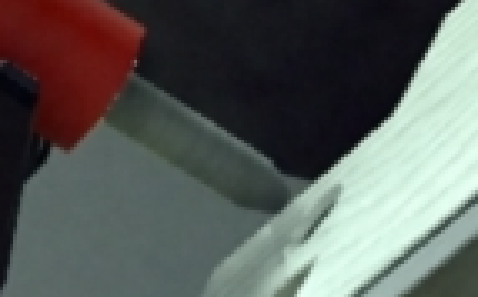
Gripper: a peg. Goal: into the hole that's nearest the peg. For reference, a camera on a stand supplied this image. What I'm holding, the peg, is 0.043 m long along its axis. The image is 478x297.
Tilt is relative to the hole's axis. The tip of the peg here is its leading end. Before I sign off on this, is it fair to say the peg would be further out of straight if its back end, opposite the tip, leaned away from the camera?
No
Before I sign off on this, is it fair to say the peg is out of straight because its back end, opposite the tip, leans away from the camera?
No
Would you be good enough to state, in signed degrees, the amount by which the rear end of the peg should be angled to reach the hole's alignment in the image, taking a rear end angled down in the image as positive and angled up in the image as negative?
-6°
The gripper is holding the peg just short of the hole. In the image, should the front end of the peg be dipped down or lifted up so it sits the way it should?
down
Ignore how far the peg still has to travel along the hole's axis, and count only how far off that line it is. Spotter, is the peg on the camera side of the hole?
No
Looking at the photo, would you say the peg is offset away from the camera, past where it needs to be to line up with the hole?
Yes
